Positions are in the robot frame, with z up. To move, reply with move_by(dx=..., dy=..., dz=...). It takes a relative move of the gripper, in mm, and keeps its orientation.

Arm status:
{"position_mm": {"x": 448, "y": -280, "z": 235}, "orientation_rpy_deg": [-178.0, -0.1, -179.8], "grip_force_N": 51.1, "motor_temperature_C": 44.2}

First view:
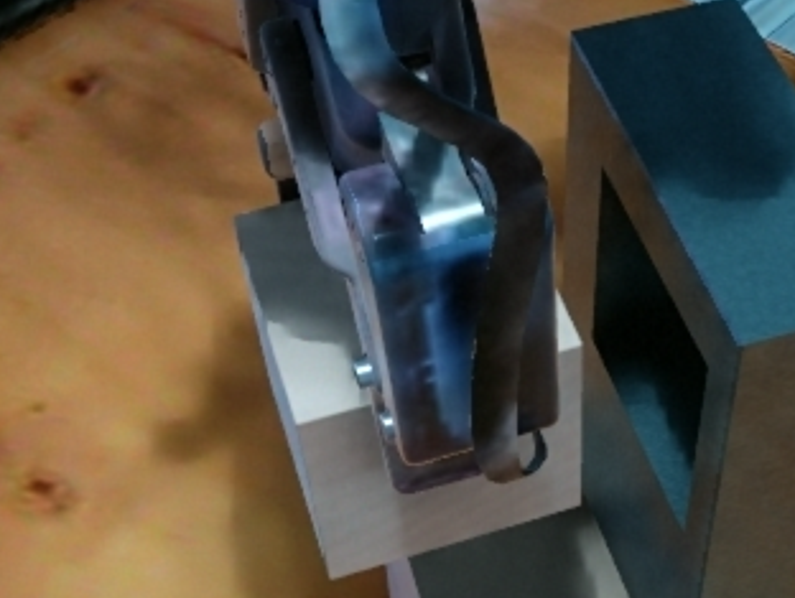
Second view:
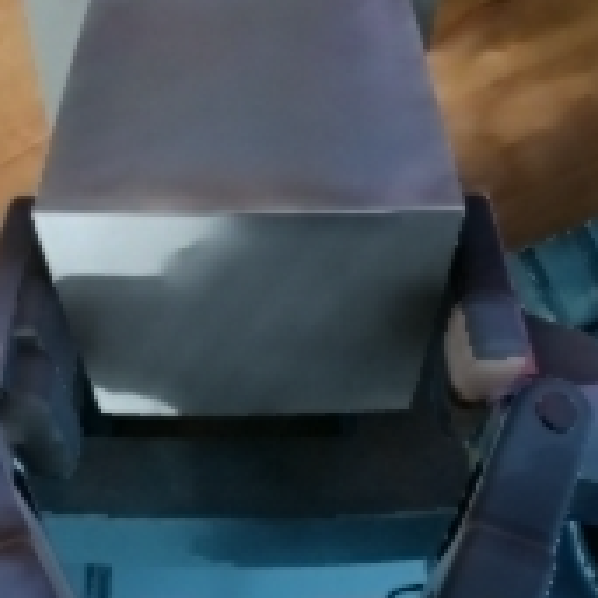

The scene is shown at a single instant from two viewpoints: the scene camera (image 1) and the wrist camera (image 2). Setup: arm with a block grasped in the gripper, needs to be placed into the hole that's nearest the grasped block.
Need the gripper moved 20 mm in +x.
move_by(dx=20, dy=0, dz=0)
